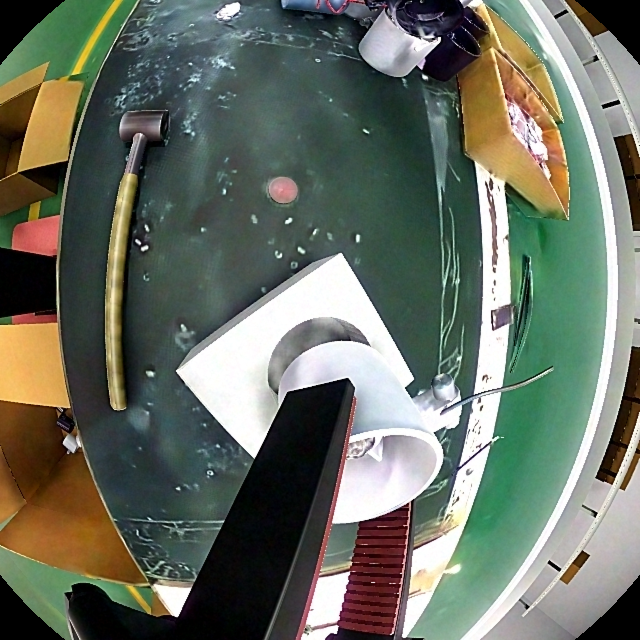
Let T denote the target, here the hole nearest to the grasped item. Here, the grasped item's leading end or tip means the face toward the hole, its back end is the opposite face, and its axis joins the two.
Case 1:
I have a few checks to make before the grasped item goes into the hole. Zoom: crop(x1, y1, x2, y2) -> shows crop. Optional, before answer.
crop(210, 310, 460, 560)
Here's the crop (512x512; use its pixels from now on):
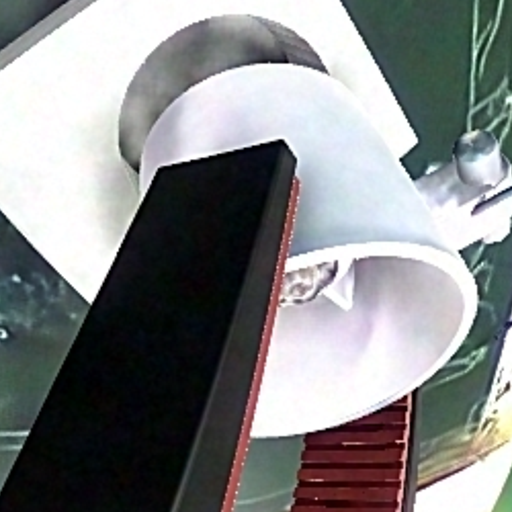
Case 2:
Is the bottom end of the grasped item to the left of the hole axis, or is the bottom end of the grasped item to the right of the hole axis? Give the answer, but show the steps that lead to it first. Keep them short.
Leading end at (259, 167), hole at (233, 129)
Gap along the axis ≈ 10.7 mm
Pushed straight in, it lands at (244, 153)
Its miss has a component of 11.3 px to the right
Scale that way ≈ 3.82 px/mm
Offset = 11.3 / 3.82 = 3.0 mm
=> Right
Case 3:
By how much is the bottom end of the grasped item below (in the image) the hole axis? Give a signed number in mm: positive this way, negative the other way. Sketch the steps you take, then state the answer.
Leading end at (259, 167), hole at (233, 129)
Gap along the axis ≈ 10.7 mm
Pushed straight in, it lands at (244, 153)
Its miss has a component of 25.2 px toward the bottom of the picture
Scale that way ≈ 3.78 px/mm
Offset = 25.2 / 3.78 = 6.7 mm
=> 6.7
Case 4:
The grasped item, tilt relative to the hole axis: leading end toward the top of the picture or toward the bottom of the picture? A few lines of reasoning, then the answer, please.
Leading end at (259, 167)
50 mm back along its center line: (313, 339)
If it were straight, that would be at (367, 266)
The difference has a component of 71.6 px toward the bottom of the picture
At about 4.85 px/mm, that's 71.6 / 4.85 = 14.8 mm
Its back end leans asin(14.8 / 50) = 17° that way, so its leading end points toward the top of the picture
=> Up
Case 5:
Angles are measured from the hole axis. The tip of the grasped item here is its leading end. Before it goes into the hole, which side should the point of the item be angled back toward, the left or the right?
It should be angled back toward the left.
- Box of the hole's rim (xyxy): [118, 14, 336, 233]
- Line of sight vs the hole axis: 24°
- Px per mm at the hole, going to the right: 3.9
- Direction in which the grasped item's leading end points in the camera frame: [-0.14, -0.39, 0.91]
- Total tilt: 19°
